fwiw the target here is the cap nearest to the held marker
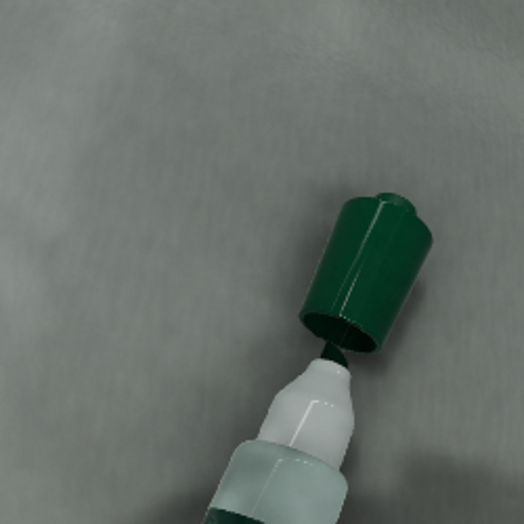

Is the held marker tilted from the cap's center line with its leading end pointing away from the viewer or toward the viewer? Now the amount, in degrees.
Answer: Away, 9°

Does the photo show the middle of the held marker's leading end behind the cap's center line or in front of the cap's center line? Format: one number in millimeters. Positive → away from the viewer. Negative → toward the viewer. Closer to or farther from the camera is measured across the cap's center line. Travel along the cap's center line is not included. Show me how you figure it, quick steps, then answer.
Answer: Leading end at [334, 344], cap at [339, 333]
Gap along the axis ≈ 3.1 mm
Pushed straight in, it lands at [341, 328]
Its miss has a component of 5.1 px toward the viewer
Scale that way ≈ 1.94 px/mm
Offset = 5.1 / 1.94 = 2.6 mm
=> -2.6
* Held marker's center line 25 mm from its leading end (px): [280, 480]
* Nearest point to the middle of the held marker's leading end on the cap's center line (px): [332, 348]
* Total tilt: 9°
